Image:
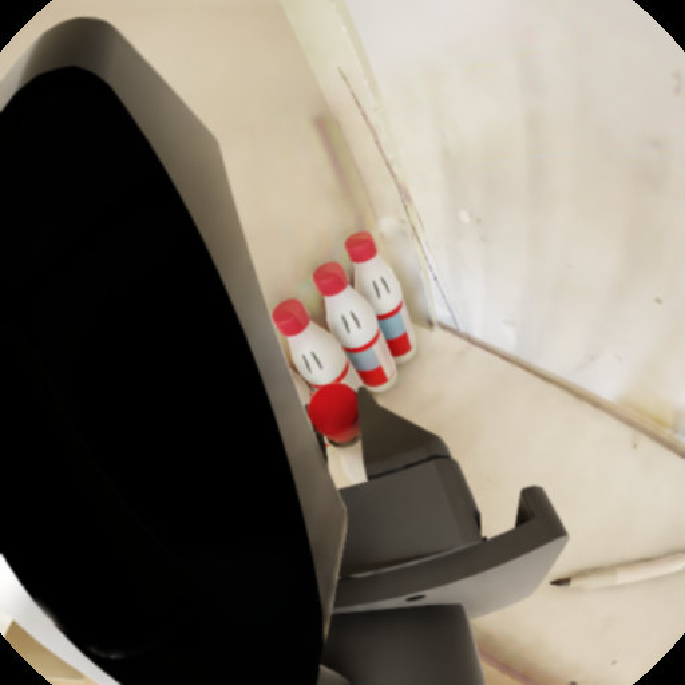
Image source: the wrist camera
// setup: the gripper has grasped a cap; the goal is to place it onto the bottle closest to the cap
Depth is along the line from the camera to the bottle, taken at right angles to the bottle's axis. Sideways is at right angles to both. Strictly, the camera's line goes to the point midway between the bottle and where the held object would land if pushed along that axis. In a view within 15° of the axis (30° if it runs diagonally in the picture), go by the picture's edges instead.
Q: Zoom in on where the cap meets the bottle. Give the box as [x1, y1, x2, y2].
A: [280, 350, 420, 490]
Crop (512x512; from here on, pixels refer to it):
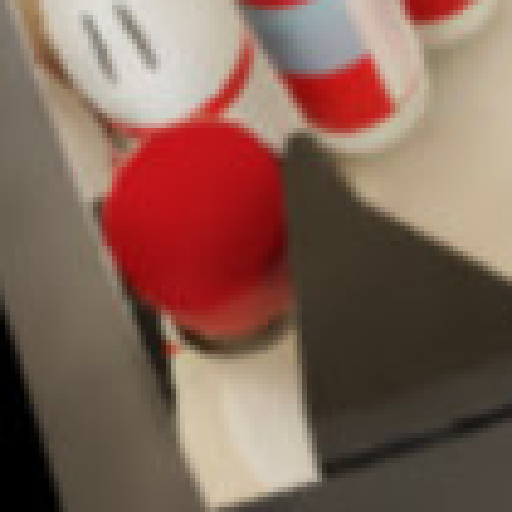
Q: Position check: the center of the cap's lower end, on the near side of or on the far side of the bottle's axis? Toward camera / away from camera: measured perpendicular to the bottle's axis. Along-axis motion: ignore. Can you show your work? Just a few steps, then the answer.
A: Leading end at (226, 240), bottle at (239, 280)
Gap along the axis ≈ 2.8 mm
Pushed straight on, it lands at (233, 249)
Its miss has a component of 27.3 px to the far side
Scale that way ≈ 6.51 px/mm
Offset = 27.3 / 6.51 = 4.2 mm
So: far side
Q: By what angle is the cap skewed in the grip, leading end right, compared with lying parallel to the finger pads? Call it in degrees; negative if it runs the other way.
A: 0
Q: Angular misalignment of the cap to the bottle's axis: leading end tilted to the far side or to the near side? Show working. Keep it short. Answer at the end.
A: If it were straight, the cap would be seen about 33° from end-on
It's seen about 23° from end-on
Its tail end leans 33 - 23 = 10° to the near side, so its leading end points to the far side
So: far side
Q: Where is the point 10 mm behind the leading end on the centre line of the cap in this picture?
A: (203, 218)
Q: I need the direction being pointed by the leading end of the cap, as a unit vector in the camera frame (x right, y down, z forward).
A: [0.28, 0.47, 0.84]
